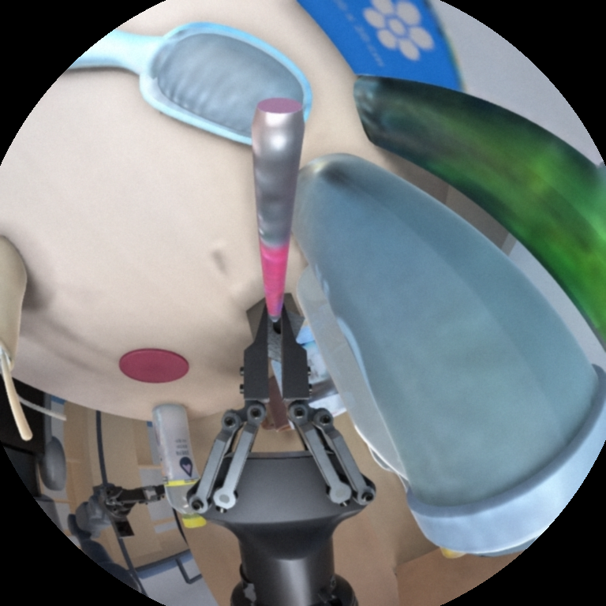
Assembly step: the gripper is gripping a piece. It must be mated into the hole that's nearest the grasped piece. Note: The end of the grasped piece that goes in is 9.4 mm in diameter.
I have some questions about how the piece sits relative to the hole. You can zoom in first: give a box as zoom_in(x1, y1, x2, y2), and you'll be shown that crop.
zoom_in(220, 270, 320, 370)
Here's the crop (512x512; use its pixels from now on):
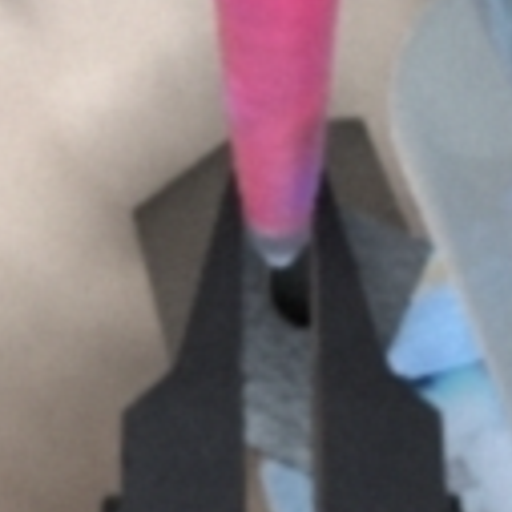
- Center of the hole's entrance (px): (312, 279)
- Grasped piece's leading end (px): (279, 252)
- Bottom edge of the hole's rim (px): (311, 327)
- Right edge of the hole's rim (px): (360, 280)
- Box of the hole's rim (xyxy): [264, 231, 360, 327]
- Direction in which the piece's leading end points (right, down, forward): [-0.11, 0.30, 0.95]

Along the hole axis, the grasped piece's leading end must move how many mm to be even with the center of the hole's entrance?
Unclear when looking along the axis: roughly 0 to 7 mm. A side view would help.
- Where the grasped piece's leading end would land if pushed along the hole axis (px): (279, 253)
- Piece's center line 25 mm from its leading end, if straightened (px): (275, 239)

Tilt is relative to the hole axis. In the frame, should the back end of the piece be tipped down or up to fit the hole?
down

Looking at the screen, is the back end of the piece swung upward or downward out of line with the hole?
upward

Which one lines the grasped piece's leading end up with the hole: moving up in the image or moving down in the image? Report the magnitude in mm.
3.9 mm down

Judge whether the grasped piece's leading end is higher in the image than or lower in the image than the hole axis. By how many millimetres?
3.9 mm higher

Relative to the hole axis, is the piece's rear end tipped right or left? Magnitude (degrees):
1° right

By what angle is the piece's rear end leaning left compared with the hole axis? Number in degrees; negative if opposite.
-1
